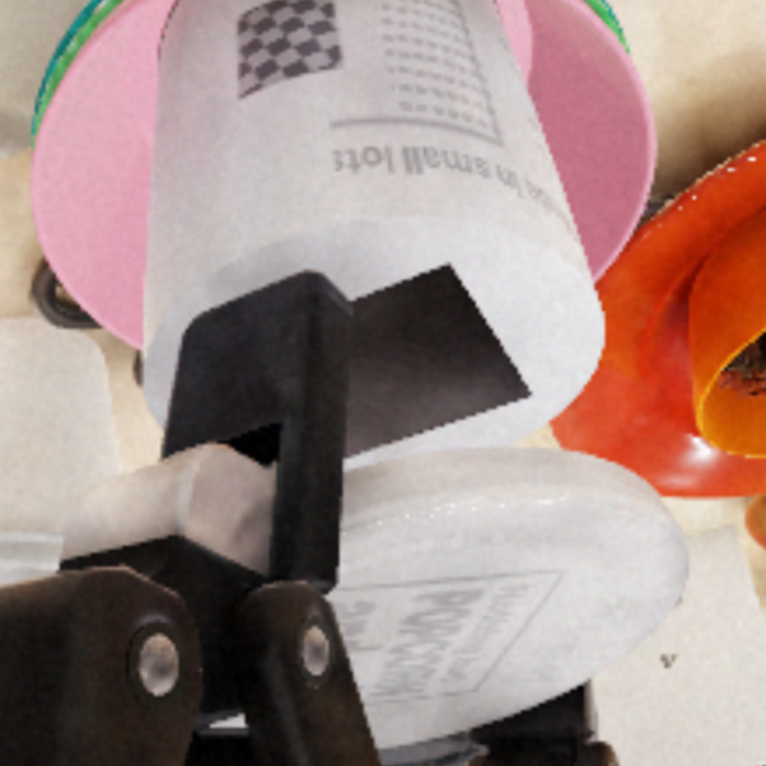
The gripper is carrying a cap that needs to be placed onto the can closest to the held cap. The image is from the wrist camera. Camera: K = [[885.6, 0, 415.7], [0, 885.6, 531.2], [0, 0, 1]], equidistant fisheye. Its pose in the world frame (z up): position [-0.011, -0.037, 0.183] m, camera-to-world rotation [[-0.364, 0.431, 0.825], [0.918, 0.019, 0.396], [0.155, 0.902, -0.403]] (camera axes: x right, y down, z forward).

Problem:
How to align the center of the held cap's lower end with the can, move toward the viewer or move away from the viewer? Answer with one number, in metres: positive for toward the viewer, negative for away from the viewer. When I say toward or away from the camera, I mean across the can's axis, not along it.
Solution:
0.0012
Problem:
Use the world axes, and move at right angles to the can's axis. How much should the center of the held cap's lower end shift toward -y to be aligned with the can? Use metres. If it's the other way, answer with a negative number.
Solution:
0.0000
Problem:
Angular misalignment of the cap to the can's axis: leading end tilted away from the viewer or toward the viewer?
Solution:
away
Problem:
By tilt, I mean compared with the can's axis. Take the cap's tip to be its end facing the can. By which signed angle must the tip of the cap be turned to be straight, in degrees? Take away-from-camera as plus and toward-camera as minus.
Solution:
-6.3°
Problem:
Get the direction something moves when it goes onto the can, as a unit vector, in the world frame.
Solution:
[0.00, 0.00, -1.00]
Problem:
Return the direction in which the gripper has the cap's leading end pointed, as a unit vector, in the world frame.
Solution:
[0.13, -0.02, -0.99]
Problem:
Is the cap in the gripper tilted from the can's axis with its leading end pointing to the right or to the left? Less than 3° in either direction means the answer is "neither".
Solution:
left
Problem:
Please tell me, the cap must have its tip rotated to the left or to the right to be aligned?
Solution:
To the right.
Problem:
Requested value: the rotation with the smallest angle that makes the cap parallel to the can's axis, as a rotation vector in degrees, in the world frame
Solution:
[1, 8, 0]
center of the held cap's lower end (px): (410, 612)
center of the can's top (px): (377, 381)
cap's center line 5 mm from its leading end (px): (418, 644)
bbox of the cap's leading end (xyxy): [134, 443, 670, 716]
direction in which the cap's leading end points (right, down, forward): [-0.22, -0.84, 0.50]
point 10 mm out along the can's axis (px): (385, 435)
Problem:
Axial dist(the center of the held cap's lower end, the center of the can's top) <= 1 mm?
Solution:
no
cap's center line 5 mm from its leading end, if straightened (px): (416, 645)
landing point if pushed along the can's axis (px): (374, 386)
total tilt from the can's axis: 7.6°
